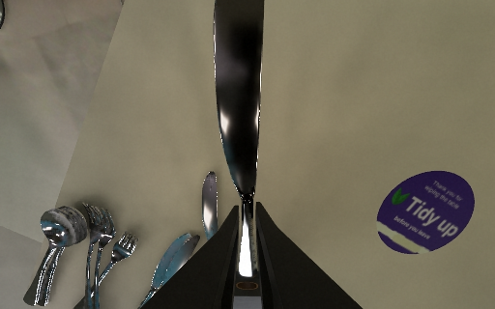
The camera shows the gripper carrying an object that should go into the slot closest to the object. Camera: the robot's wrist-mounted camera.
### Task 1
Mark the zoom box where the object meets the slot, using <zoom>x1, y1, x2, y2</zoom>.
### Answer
<zoom>200, 209, 300, 309</zoom>
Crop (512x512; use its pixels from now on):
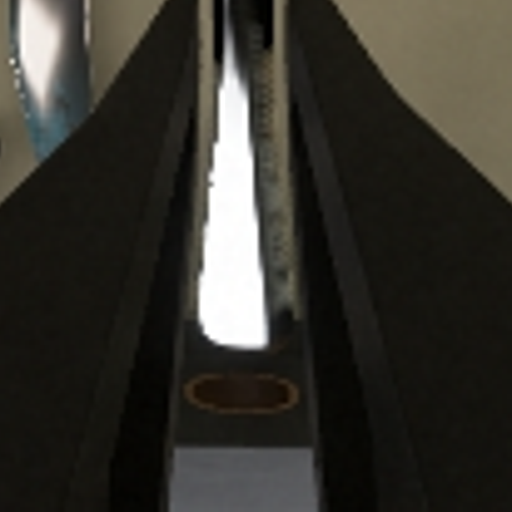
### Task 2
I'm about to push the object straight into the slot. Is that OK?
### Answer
Not yet. Shift the object 0.09 cm left and 0.44 cm toward the camera. Then slide it straight in.
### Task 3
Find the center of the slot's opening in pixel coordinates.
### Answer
(241, 392)
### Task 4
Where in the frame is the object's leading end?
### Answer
(244, 349)
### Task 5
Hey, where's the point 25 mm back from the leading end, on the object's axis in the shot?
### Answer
(243, 289)
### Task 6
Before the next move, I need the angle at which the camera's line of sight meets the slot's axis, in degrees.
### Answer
18
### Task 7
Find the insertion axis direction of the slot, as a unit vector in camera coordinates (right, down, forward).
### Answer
[0.02, 0.85, 0.53]
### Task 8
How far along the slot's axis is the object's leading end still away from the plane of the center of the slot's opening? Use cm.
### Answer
0.76 cm
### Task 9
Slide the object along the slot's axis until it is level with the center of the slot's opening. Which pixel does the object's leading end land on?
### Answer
(244, 365)
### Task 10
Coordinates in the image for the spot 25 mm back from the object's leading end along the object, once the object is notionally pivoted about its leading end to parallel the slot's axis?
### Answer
(242, 290)
